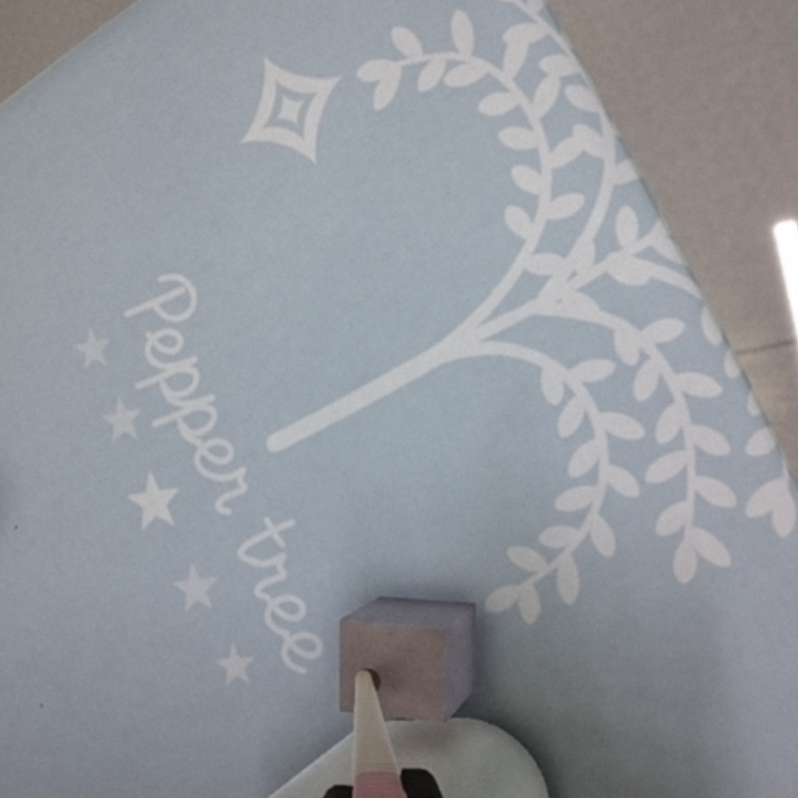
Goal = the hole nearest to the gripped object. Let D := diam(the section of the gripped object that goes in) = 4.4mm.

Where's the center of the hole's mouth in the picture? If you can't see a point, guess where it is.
(368, 680)

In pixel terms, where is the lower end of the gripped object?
(363, 678)

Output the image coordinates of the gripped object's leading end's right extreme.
(371, 678)

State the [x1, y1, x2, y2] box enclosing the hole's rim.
[356, 668, 380, 693]

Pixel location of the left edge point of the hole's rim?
(356, 679)

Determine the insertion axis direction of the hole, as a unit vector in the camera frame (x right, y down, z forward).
[0.29, -0.03, 0.96]

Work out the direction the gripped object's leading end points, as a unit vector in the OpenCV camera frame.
[-0.08, 0.17, 0.98]

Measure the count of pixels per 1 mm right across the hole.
3.5

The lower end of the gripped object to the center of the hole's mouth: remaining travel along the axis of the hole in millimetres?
3.8 mm

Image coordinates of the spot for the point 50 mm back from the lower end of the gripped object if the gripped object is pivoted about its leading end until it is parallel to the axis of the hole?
(280, 743)

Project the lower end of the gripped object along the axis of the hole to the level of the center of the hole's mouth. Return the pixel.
(368, 674)

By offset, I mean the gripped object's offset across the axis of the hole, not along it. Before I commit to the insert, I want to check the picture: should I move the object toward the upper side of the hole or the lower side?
Move it toward the lower side in the picture.

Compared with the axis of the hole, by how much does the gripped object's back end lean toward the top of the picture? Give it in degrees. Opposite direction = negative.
12

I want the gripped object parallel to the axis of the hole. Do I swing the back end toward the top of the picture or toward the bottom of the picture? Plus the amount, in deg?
down, 12°

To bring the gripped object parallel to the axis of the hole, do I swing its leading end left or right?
right

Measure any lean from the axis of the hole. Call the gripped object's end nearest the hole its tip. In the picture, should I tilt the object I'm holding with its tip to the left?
No
